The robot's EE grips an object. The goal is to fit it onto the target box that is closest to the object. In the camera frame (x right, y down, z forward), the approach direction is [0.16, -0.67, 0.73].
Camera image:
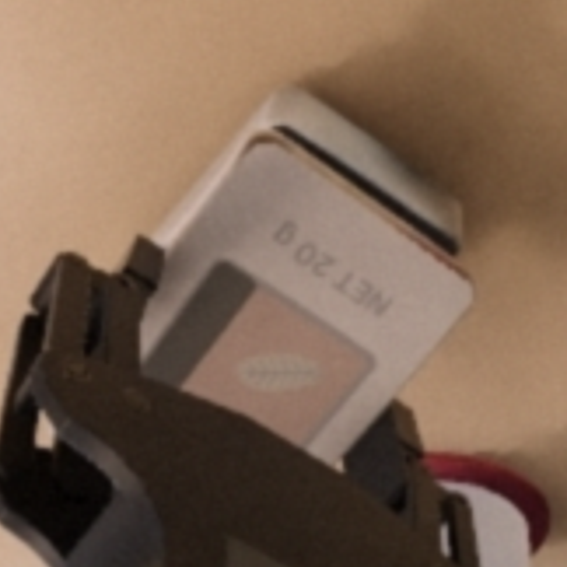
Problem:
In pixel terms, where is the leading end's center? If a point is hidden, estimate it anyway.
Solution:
[255, 349]
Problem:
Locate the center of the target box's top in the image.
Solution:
[270, 286]
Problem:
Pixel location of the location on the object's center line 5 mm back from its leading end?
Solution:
[256, 358]
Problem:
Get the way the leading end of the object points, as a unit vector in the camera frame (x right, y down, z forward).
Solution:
[-0.02, -0.35, 0.94]
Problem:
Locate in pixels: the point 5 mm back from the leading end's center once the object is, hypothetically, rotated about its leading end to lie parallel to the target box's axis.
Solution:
[252, 365]
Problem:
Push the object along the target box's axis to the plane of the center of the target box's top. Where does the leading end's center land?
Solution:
[273, 269]
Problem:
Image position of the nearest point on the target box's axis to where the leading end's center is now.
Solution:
[253, 366]
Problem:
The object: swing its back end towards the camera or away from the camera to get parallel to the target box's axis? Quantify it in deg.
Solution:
24 degrees away
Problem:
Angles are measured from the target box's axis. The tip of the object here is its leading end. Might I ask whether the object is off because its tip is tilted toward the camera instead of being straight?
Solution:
No
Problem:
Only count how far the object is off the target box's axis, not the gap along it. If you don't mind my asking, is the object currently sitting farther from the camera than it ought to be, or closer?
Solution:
closer
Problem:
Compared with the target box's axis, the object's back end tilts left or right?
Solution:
Right
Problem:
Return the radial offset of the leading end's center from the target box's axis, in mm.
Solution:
6.2
